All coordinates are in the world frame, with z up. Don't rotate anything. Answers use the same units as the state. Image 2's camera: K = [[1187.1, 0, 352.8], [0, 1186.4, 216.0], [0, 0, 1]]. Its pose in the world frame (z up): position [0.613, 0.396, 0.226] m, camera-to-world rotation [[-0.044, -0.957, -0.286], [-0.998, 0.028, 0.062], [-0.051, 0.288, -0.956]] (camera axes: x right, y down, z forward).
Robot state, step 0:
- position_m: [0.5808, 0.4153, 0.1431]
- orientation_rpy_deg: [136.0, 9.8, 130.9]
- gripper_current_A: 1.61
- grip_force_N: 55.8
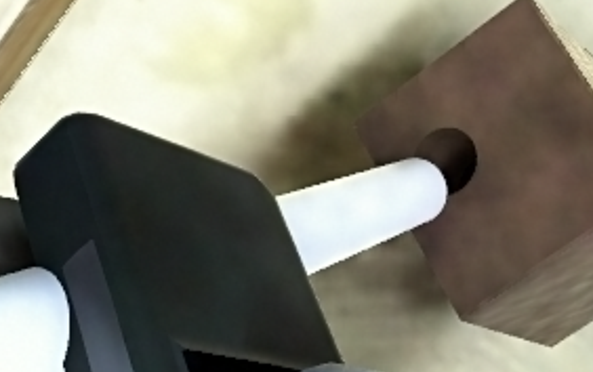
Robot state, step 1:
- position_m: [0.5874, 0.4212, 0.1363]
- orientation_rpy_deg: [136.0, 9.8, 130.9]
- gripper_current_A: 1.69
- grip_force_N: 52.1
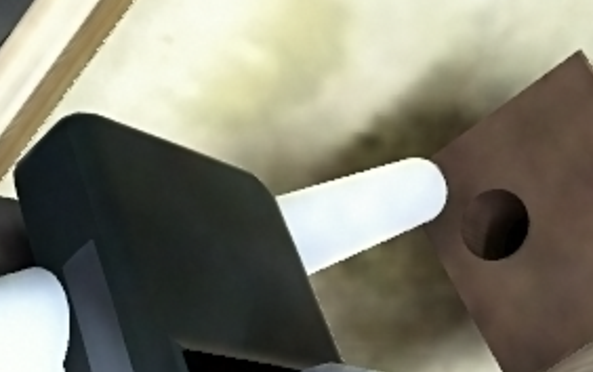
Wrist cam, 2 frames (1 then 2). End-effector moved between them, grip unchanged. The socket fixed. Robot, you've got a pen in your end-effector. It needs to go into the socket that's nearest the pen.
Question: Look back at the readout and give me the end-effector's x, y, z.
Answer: [0.5874, 0.4212, 0.1363]

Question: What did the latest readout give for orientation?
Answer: [136.0, 9.8, 130.9]

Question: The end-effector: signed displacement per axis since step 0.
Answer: [0.0066, 0.0059, -0.0068]
